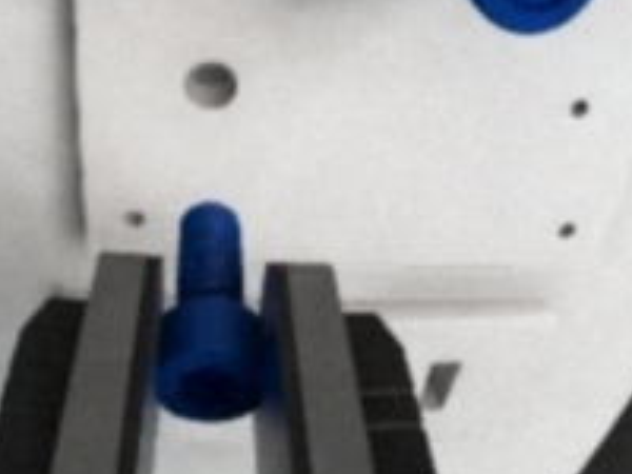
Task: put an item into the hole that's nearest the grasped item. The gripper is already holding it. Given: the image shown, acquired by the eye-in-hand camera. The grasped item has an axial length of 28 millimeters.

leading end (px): [210, 226]
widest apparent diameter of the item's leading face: 61 px
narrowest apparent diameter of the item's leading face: 48 px
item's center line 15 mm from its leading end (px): [210, 304]
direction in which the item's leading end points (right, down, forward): [-0.03, -0.52, 0.85]
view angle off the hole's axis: 27 degrees
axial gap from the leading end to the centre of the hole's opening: 3.15 cm
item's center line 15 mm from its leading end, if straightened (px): [209, 304]
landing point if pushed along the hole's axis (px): [211, 112]
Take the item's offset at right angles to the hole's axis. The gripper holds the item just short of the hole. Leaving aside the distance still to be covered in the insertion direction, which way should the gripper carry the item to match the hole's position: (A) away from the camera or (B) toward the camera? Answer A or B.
B
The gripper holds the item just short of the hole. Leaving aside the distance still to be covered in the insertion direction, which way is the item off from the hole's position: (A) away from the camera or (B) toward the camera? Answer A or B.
A
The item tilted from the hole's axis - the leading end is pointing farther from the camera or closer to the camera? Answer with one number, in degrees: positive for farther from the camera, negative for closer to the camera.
0
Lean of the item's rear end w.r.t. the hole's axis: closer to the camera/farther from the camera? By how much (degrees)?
0 degrees
